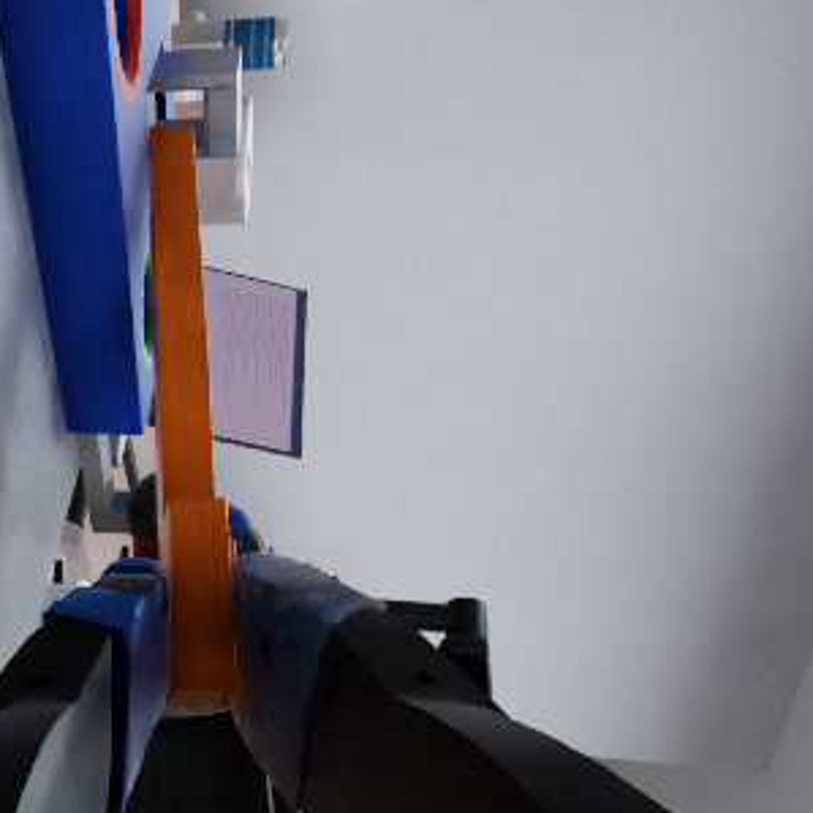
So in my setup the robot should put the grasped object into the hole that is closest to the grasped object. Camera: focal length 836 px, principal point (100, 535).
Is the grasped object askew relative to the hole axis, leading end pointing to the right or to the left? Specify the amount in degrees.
Left, 14°

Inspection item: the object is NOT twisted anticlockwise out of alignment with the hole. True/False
True

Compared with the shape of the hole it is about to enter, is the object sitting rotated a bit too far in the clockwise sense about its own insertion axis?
Yes

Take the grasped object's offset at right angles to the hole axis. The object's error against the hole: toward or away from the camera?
Toward

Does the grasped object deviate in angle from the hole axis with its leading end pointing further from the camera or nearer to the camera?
Nearer

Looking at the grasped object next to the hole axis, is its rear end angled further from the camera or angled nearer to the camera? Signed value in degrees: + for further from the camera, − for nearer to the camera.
+24

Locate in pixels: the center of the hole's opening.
(174, 119)

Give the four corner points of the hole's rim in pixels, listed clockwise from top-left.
(144, 93), (203, 90), (204, 143), (147, 145)

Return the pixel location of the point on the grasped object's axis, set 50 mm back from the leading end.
(178, 378)

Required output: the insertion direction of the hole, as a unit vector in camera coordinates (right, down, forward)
[0.17, -0.72, 0.67]

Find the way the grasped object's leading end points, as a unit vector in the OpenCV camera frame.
[0.00, -0.96, 0.29]

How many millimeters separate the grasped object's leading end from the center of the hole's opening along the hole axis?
11.8 mm

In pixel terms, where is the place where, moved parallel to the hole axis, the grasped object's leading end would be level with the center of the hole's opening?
(177, 109)

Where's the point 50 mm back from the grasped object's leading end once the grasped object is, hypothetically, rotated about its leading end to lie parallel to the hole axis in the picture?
(131, 274)

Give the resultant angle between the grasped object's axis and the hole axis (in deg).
27°
